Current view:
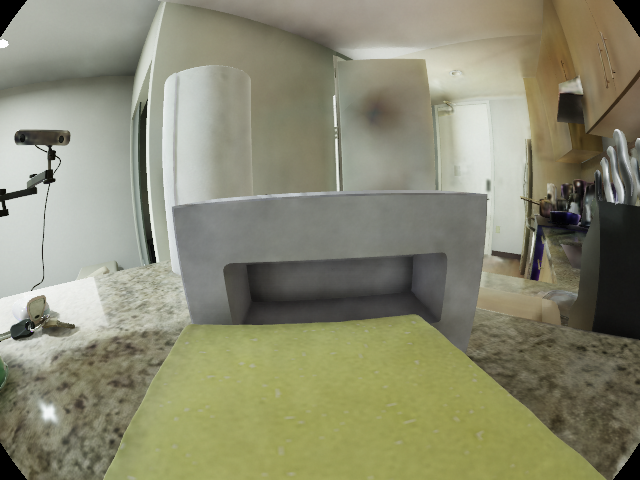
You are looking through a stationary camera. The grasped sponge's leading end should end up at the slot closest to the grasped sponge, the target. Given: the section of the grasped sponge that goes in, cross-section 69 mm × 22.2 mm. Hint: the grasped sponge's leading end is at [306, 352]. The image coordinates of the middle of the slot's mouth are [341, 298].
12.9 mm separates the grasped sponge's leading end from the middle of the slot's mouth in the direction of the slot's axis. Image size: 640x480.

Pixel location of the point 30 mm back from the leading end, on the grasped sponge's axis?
[324, 431]

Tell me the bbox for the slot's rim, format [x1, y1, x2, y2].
[222, 250, 448, 338]

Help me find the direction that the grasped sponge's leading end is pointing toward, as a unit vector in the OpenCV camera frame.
[-0.17, -0.17, 0.97]

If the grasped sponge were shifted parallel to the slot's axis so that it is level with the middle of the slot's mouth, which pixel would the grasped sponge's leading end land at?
[305, 330]

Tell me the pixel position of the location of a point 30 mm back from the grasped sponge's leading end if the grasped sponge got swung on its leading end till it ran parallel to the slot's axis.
[307, 435]

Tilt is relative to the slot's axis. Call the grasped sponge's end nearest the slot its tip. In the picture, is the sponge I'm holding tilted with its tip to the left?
Yes

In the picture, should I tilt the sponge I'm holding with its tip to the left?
No

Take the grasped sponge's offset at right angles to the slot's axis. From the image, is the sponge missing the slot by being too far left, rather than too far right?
Yes

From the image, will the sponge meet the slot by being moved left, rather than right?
No

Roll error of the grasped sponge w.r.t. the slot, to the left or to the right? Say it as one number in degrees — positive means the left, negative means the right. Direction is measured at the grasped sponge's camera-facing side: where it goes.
-3.1

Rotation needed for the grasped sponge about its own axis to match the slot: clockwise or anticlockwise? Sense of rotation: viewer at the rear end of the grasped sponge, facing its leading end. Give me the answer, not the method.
anticlockwise

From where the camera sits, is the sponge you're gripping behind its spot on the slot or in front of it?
Behind

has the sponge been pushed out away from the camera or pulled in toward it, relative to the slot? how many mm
pushed out away from the camera, 9.8 mm

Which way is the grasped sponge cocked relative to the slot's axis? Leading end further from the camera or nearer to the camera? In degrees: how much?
further, 1.0°

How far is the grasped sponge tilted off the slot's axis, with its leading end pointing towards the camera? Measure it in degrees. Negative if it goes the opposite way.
-1.0
